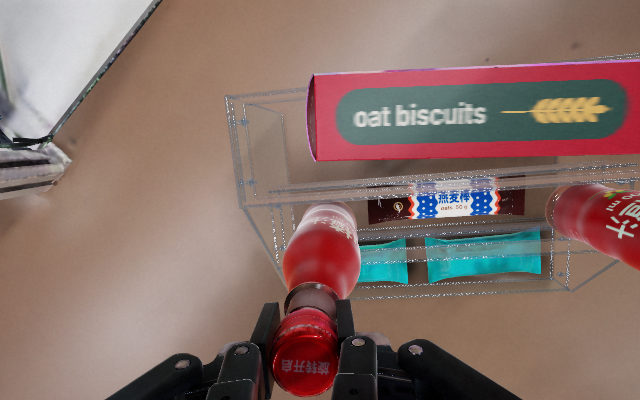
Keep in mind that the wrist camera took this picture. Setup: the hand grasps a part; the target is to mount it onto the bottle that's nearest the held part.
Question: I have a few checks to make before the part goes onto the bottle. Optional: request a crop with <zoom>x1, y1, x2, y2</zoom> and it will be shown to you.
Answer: <zoom>240, 260, 350, 370</zoom>
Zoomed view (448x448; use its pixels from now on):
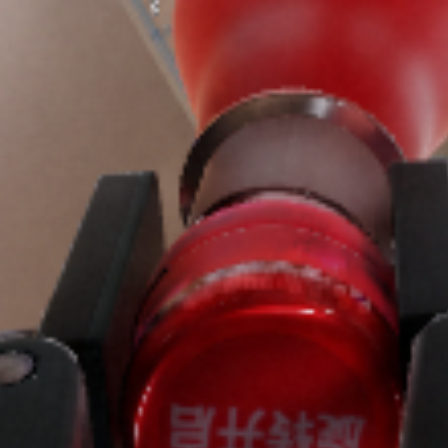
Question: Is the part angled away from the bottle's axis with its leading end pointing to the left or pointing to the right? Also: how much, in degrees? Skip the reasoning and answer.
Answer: left, 3.9°
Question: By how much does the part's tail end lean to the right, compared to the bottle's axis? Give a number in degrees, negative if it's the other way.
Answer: +3.9
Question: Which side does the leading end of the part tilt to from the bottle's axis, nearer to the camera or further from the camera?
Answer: further
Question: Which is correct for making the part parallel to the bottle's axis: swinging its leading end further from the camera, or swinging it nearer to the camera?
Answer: nearer
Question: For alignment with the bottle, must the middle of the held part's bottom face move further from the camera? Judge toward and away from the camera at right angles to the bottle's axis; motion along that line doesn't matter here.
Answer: no
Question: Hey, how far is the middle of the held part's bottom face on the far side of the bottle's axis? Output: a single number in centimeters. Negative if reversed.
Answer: +0.2
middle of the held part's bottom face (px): [274, 323]
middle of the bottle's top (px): [280, 285]
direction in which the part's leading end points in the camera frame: [0.00, -0.11, 0.99]
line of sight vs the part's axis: 29.2°
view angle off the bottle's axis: 32.9°
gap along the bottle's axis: 0.4 cm
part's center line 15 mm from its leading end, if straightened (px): [255, 418]
